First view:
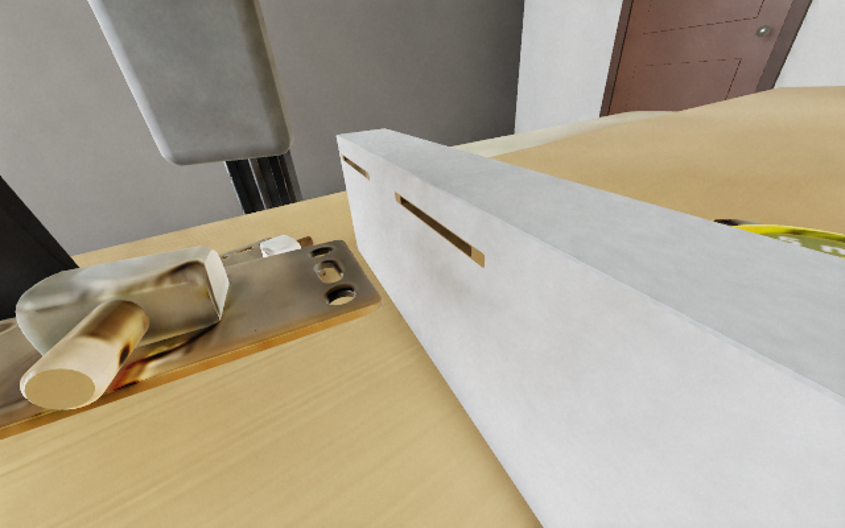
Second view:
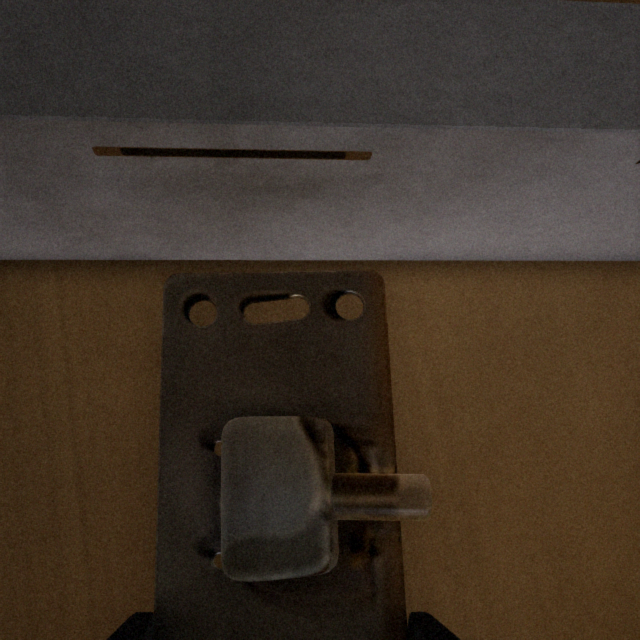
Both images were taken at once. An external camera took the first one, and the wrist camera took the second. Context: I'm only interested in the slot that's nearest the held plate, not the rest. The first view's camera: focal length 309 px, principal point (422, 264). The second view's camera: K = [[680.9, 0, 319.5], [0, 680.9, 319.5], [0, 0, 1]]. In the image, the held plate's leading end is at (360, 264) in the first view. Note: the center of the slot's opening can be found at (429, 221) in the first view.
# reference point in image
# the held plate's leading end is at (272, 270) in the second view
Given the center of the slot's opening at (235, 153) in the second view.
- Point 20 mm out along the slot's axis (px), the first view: (354, 239)
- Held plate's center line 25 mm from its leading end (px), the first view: (240, 298)
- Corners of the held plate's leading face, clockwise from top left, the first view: (342, 238), (388, 297), (389, 306), (343, 243)
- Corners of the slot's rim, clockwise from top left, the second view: (119, 147), (346, 152), (344, 159), (122, 155)
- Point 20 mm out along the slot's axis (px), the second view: (235, 259)
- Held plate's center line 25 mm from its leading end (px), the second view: (275, 411)
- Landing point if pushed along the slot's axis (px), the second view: (270, 163)
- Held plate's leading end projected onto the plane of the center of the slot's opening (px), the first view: (441, 242)
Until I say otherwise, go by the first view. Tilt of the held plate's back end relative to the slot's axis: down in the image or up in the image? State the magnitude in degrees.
0 deg
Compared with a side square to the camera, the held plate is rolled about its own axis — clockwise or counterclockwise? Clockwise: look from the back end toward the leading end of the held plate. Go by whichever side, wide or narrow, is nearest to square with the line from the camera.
Clockwise
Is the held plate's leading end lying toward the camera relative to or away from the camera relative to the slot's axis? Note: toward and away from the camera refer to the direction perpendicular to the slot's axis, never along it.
Toward
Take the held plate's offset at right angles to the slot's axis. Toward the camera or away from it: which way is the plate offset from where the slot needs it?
Toward
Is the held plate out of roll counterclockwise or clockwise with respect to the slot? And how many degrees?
Counterclockwise, 6 deg
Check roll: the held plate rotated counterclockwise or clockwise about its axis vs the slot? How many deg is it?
Counterclockwise, 6 deg
